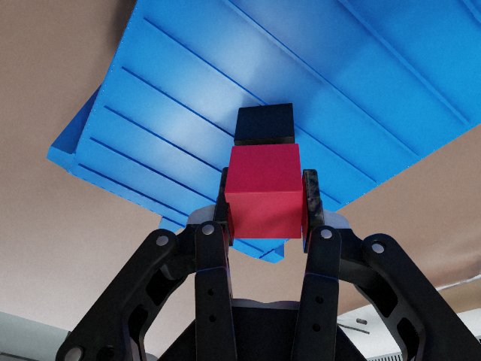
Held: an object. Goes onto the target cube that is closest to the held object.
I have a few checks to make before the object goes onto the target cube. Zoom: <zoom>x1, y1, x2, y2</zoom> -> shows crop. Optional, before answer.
<zoom>200, 120, 350, 270</zoom>
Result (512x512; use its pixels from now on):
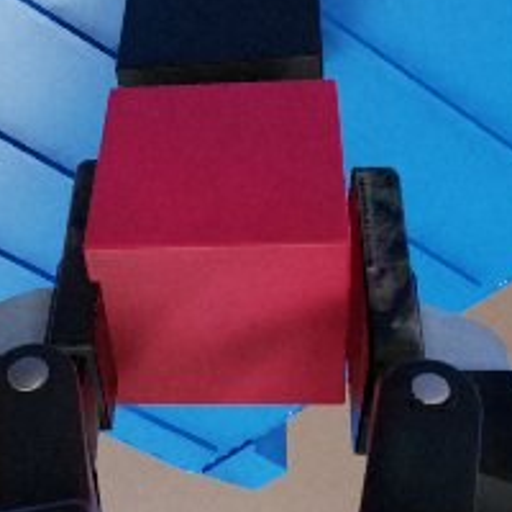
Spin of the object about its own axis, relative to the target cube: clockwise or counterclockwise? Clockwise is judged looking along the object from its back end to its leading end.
Clockwise
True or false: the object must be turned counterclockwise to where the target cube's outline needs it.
True
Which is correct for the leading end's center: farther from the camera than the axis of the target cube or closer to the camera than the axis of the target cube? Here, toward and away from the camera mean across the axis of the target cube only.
Closer
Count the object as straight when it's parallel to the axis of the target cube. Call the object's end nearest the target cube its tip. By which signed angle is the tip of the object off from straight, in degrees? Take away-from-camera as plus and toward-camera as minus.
+2°
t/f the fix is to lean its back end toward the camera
false
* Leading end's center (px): (227, 167)
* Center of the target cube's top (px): (226, 139)
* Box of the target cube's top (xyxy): [112, 52, 329, 213]
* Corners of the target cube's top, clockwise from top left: (112, 68), (324, 52), (329, 204), (144, 213)
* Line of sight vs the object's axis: 41°
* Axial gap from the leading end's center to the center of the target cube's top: 0.014 m
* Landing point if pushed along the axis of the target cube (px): (229, 114)
